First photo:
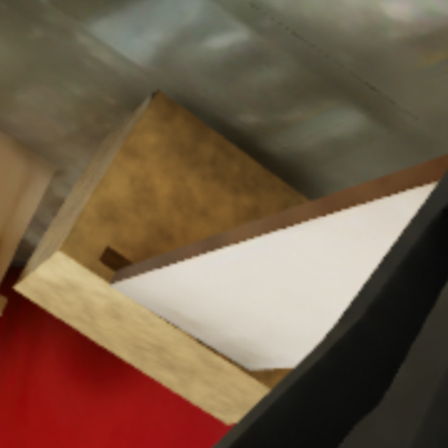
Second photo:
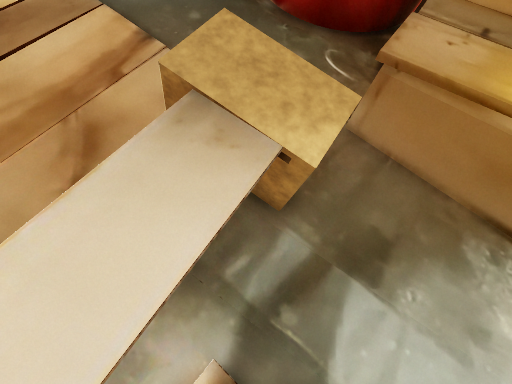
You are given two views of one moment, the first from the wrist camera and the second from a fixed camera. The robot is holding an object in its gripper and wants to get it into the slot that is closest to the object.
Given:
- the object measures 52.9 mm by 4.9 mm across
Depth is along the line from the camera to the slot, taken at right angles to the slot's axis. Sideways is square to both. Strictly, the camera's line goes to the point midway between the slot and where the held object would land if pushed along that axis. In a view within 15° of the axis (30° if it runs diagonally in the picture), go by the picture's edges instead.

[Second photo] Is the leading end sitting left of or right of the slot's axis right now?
left
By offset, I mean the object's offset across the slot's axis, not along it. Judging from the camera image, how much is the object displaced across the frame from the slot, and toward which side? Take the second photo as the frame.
6.7 mm toward the left
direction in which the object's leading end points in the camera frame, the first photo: [-0.54, 0.07, 0.84]
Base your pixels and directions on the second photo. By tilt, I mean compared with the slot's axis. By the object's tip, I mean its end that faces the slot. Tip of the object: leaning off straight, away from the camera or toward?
Away
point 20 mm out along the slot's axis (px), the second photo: (222, 158)
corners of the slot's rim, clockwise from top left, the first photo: (107, 245), (246, 338), (239, 353), (98, 260)
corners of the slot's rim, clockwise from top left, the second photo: (202, 97), (291, 158), (288, 163), (202, 105)
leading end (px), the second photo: (236, 120)
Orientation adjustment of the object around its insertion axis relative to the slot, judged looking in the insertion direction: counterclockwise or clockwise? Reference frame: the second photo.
clockwise
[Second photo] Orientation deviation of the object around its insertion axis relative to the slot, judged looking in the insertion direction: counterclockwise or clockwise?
counterclockwise
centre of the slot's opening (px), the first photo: (173, 300)
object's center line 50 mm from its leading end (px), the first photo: (241, 310)
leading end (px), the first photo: (183, 321)
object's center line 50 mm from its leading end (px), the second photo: (169, 189)
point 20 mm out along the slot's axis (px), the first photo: (200, 288)
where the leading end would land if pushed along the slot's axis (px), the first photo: (183, 322)
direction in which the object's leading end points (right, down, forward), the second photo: [0.49, -0.68, 0.54]
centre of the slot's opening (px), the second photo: (245, 131)
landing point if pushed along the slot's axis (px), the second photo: (237, 119)
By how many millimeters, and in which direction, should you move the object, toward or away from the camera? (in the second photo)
2.5 mm away from the camera
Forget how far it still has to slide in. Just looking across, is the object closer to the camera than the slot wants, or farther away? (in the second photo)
closer
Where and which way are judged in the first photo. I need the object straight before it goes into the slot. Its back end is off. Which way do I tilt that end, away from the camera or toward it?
Away from the camera.
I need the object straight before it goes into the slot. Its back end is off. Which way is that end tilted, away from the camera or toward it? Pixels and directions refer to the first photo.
Toward the camera.
